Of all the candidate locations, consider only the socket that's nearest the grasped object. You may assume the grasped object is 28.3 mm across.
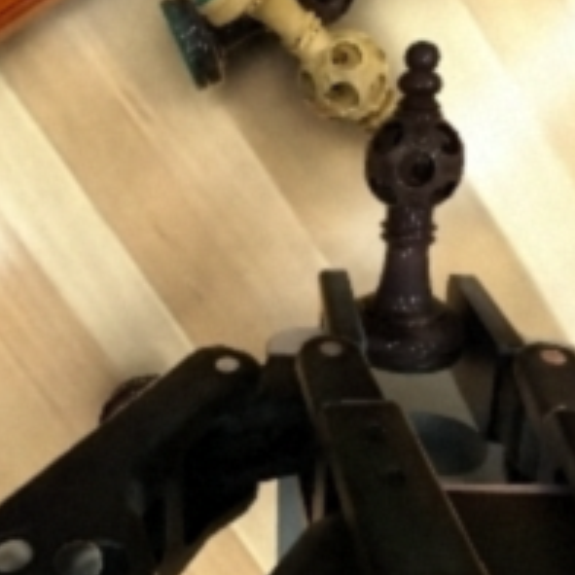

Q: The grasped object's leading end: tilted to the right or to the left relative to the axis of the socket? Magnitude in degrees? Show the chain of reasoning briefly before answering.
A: Leading end at (400, 346)
50 mm back along its center line: (412, 131)
If it were straight, that would be at (409, 130)
The difference has a component of 3.7 px to the right
At about 4.72 px/mm, that's 3.7 / 4.72 = 0.8 mm
Its rear end leans asin(0.8 / 50) = 1° that way, so its leading end points to the left
=> 1° left
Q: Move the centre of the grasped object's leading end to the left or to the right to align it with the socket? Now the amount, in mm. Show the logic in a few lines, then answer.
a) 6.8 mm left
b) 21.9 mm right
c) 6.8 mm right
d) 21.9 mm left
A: Leading end at (400, 346), socket at (425, 441)
Gap along the axis ≈ 26.5 mm
Pushed straight in, it lands at (396, 451)
Its miss has a component of 29.3 px to the left
Scale that way ≈ 4.28 px/mm
Offset = 29.3 / 4.28 = 6.8 mm
=> c
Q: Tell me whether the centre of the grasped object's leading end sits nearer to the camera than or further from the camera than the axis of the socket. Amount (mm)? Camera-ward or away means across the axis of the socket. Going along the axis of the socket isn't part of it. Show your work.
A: Leading end at (400, 346), socket at (425, 441)
Gap along the axis ≈ 26.5 mm
Pushed straight in, it lands at (396, 451)
Its miss has a component of 14.5 px nearer to the camera
Scale that way ≈ 2.21 px/mm
Offset = 14.5 / 2.21 = 6.6 mm
=> 6.6 mm nearer
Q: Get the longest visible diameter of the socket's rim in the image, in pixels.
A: 125
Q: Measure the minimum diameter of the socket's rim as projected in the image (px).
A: 62
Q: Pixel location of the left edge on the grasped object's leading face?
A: (339, 339)
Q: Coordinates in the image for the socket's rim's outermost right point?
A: (489, 449)
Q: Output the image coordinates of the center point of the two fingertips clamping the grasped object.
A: (394, 306)
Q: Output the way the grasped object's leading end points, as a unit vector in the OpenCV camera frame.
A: [-0.01, 0.98, 0.21]
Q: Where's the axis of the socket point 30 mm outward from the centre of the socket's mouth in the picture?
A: (431, 324)
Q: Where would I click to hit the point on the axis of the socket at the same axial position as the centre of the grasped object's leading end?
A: (430, 338)
